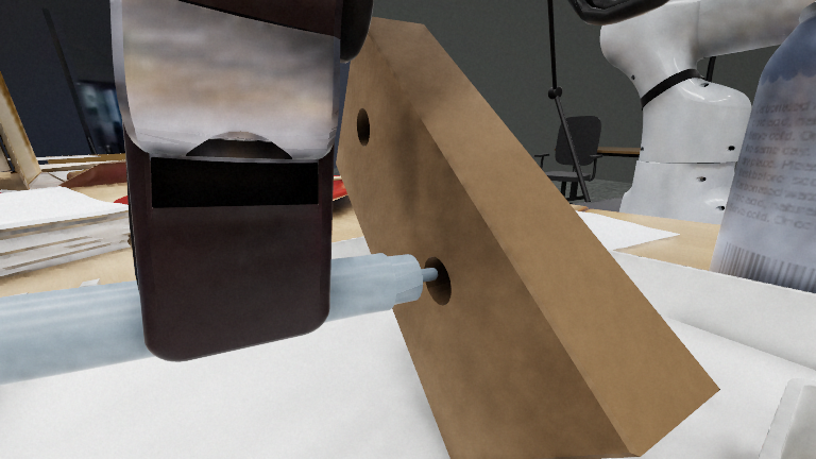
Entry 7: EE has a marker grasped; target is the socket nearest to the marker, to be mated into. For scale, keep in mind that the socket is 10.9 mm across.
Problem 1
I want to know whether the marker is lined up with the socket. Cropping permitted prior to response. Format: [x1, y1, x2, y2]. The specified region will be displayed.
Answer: [320, 190, 470, 340]
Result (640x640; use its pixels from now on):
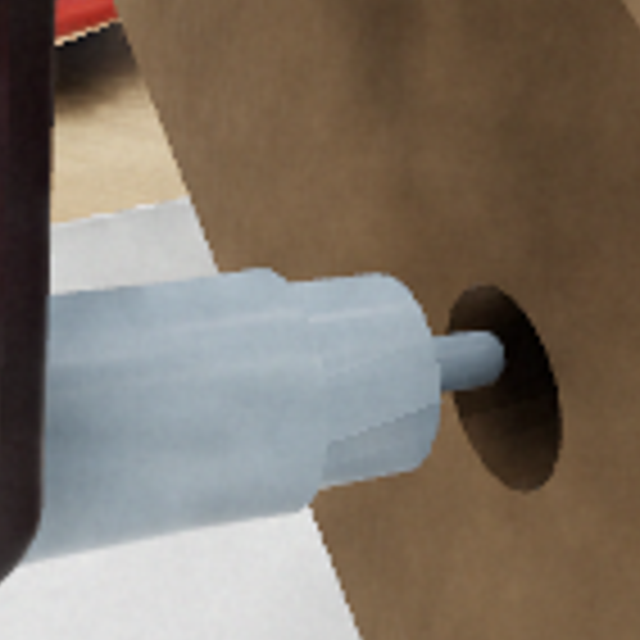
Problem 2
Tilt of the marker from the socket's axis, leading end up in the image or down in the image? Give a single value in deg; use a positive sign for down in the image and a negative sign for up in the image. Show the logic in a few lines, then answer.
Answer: Leading end at (500, 355)
20 mm back along its center line: (124, 413)
If it were straight, that would be at (123, 452)
The difference has a component of 37.2 px up in the image
At about 22.75 px/mm, that's 37.2 / 22.75 = 1.6 mm
Its back end leans asin(1.6 / 20) = 5° that way, so its leading end points down in the image
Final answer: 5
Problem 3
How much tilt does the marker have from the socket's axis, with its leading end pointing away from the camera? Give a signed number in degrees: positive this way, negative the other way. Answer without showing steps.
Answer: 4
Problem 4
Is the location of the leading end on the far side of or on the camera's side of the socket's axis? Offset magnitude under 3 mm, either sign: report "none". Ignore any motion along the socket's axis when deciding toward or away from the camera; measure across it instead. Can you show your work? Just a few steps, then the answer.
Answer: Leading end at (500, 355), socket at (500, 387)
Gap along the axis ≈ 0.3 mm
Pushed straight in, it lands at (505, 354)
Its miss has a component of 13.7 px towards the camera
Scale that way ≈ 9.56 px/mm
Offset = 13.7 / 9.56 = 1.4 mm
Final answer: none
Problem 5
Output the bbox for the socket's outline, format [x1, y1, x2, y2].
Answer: [446, 284, 561, 492]
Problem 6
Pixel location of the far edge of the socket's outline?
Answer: (452, 399)
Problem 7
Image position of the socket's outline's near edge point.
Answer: (554, 374)
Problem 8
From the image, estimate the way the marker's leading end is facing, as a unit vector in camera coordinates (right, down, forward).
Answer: [0.87, -0.06, 0.48]
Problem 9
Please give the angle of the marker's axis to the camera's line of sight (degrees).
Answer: 57 deg
